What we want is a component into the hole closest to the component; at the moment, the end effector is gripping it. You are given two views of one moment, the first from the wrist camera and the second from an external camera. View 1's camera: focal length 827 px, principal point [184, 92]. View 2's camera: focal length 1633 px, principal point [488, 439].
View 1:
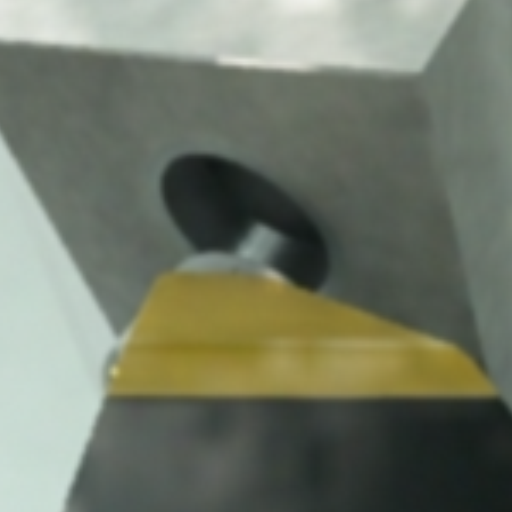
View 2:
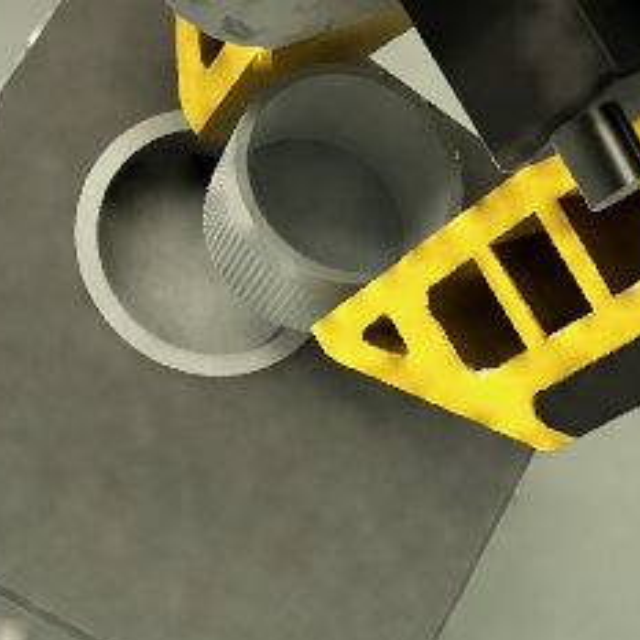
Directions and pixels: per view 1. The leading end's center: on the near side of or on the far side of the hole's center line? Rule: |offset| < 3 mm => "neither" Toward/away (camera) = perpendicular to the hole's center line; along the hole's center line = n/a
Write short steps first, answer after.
View 1: leading end at [253, 319], hole at [241, 228]
View 2: leading end at [308, 232], hole at [213, 241]
Let g be the gap along the axis, d the offset away from view 1's camera, and s the offset to the right in view 1
s ≈ 9.0 mm
In view 1 it looks 9.7 mm out along the axis: 0.86 g + 0.51 d - 0.02 s = 9.7
In view 2 it looks 6.7 mm across the axis (down is positive): 0.94 d + 0.35 s = 6.7
Solving: g = 9.2 mm, d = 3.8 mm
=> Far side

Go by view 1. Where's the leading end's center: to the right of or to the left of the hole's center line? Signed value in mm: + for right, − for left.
9.0

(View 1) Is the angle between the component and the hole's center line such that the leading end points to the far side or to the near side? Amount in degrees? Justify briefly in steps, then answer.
If it were straight, the component would be seen about 64° from end-on
It's seen about 55° from end-on
Its back end leans 64 - 55 = 9° to the near side, so its leading end points to the far side
=> Far side, 9 deg

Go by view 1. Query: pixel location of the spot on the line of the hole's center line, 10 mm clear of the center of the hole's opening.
[206, 276]

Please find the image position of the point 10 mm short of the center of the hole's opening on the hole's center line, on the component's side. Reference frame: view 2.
[233, 224]

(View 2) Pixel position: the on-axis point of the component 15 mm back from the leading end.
[340, 187]

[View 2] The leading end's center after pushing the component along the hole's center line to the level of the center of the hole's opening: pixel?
[286, 248]

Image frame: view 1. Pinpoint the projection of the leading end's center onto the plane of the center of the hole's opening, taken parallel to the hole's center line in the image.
[283, 273]
